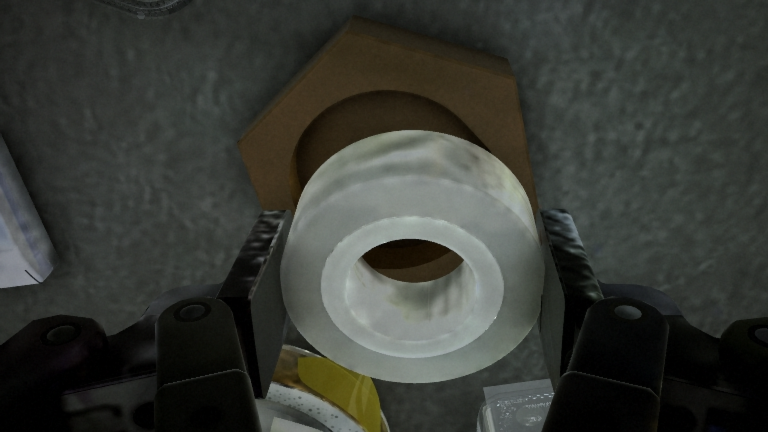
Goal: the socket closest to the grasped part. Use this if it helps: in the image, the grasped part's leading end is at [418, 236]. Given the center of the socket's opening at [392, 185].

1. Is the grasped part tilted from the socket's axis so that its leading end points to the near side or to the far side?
near side
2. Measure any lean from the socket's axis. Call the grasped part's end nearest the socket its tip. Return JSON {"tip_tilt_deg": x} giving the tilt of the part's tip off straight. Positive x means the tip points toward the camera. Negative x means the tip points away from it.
{"tip_tilt_deg": 5}
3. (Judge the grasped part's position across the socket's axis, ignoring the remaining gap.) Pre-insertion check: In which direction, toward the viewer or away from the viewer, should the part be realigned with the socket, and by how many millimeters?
Away from the viewer, 4.3 mm
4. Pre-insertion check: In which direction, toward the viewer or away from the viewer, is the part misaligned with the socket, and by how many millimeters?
Toward the viewer, 4.3 mm
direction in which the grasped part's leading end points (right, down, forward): [0.05, -0.55, 0.84]
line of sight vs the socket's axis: 26°
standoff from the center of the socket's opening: 34.5 mm
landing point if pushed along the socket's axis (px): [418, 172]
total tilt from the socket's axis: 5°
